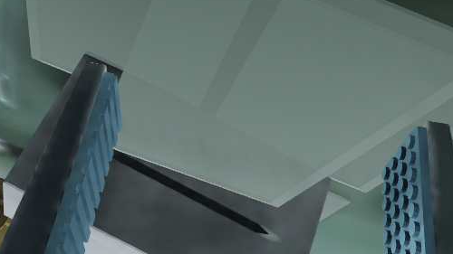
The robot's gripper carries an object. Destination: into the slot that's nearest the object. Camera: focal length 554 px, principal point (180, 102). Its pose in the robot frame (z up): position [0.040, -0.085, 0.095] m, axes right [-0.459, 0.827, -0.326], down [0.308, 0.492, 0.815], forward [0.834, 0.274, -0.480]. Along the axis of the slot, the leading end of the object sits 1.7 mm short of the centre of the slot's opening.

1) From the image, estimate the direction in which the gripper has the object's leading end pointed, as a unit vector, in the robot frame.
[0.98, 0.21, 0.04]
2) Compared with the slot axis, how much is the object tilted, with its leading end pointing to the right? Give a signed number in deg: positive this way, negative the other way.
-1
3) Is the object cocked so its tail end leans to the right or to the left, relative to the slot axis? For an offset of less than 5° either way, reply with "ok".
ok
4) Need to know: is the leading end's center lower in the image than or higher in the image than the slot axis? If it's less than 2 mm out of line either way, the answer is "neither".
higher
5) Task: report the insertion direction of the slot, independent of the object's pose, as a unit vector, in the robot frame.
[0.98, 0.21, 0.00]
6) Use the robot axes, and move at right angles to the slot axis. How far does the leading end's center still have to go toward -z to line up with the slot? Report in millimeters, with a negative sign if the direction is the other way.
-4
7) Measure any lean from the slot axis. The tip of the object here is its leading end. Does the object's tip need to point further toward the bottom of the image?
No
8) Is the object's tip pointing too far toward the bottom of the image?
Yes
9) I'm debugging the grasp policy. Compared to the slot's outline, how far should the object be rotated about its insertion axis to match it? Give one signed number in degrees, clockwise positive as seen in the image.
9°
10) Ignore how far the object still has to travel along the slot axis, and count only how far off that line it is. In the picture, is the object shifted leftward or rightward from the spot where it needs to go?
It's shifted rightward.
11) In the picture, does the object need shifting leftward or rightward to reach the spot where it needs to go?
It needs shifting leftward.
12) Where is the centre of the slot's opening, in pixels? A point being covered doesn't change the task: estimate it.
(179, 188)
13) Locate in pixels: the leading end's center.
(188, 175)
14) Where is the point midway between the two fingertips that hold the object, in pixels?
(257, 105)
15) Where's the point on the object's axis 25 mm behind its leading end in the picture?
(214, 146)
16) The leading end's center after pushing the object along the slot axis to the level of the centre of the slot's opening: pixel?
(186, 176)
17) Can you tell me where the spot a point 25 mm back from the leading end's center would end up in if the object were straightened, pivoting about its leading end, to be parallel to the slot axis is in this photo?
(213, 149)
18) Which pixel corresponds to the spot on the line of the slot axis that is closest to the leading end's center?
(181, 186)
